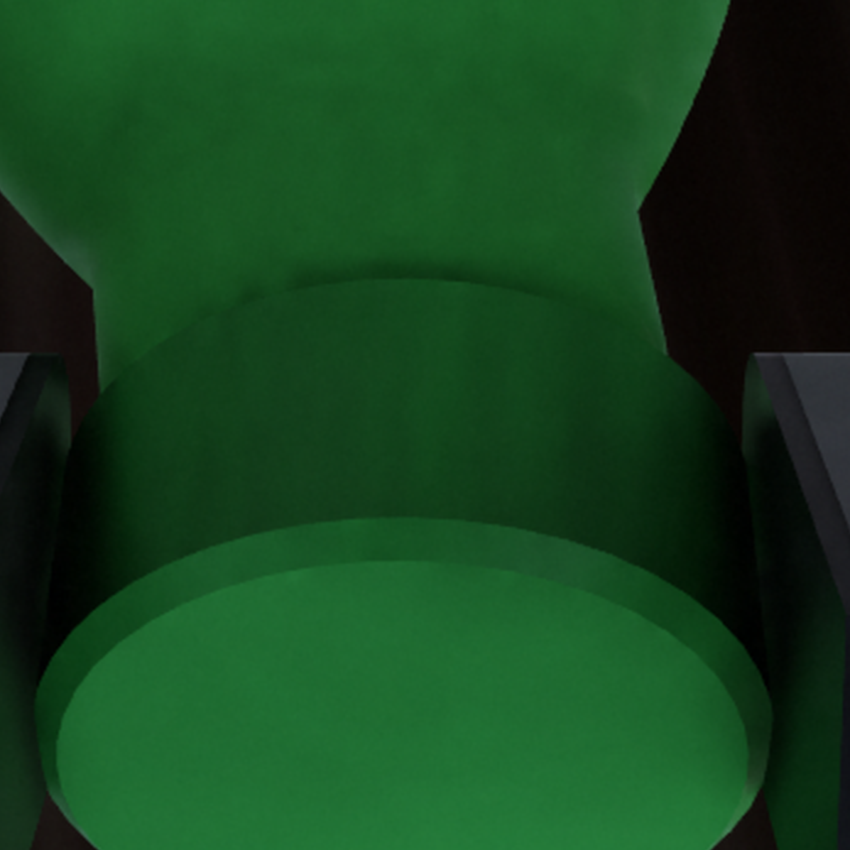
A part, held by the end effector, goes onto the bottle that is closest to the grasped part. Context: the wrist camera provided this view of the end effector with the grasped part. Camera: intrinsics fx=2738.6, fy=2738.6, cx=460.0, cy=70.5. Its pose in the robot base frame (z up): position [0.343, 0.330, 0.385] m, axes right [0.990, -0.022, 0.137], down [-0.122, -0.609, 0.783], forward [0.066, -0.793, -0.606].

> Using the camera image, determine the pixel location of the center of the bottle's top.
(392, 436)
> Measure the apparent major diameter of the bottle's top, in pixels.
557
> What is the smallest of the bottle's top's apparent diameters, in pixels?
282
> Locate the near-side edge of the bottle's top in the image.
(371, 283)
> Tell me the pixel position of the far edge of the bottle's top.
(411, 566)
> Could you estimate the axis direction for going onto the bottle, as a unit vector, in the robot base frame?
[0.00, 0.00, -1.00]
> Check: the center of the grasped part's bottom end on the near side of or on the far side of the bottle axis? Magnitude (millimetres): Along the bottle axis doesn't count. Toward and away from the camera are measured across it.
0 mm
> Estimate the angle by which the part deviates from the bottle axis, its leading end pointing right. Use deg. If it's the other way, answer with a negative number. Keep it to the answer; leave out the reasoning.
7
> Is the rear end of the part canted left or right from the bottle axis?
Left
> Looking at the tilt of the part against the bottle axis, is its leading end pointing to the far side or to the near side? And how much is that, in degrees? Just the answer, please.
10 degrees to the far side
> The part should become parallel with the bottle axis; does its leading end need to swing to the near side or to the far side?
Near side
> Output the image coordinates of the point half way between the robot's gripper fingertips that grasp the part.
(406, 549)
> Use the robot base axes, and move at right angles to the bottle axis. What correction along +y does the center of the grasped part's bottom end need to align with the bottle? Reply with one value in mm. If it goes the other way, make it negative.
0
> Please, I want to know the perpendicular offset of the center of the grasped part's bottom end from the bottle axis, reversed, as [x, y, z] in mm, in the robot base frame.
[-0.2, 0.3, 0.0]
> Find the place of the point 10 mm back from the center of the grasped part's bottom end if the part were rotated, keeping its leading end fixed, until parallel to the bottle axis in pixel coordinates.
(428, 670)
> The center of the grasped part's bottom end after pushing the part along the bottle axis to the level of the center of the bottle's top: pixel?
(395, 438)
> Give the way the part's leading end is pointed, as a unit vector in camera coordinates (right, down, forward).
[0.00, -0.68, 0.74]
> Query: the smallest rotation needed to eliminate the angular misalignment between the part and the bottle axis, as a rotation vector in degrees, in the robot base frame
[10, 7, 0]
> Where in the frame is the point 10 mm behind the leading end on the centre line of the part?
(404, 656)
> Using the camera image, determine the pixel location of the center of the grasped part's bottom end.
(406, 513)
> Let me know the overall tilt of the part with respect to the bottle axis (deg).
12
